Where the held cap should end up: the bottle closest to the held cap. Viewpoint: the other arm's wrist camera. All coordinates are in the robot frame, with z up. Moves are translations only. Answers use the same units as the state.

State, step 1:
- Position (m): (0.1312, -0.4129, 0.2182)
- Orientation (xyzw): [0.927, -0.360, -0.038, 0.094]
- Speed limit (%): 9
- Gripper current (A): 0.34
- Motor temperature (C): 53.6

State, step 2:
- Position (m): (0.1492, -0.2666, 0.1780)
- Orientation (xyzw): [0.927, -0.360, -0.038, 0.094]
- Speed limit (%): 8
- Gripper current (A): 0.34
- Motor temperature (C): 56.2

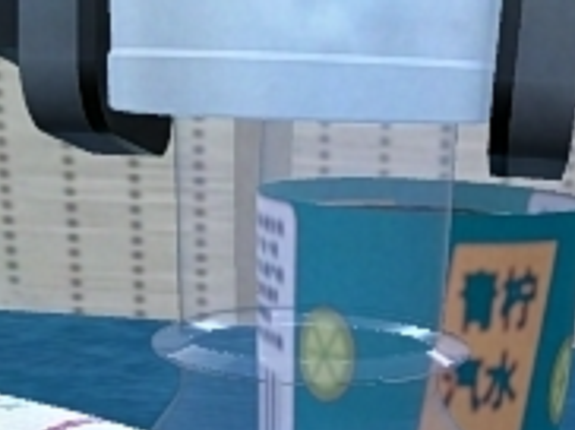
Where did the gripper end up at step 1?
(0.1312, -0.4129, 0.2182)

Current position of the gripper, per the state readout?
(0.1492, -0.2666, 0.1780)

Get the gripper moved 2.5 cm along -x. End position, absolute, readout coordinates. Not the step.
(0.1242, -0.2666, 0.1780)
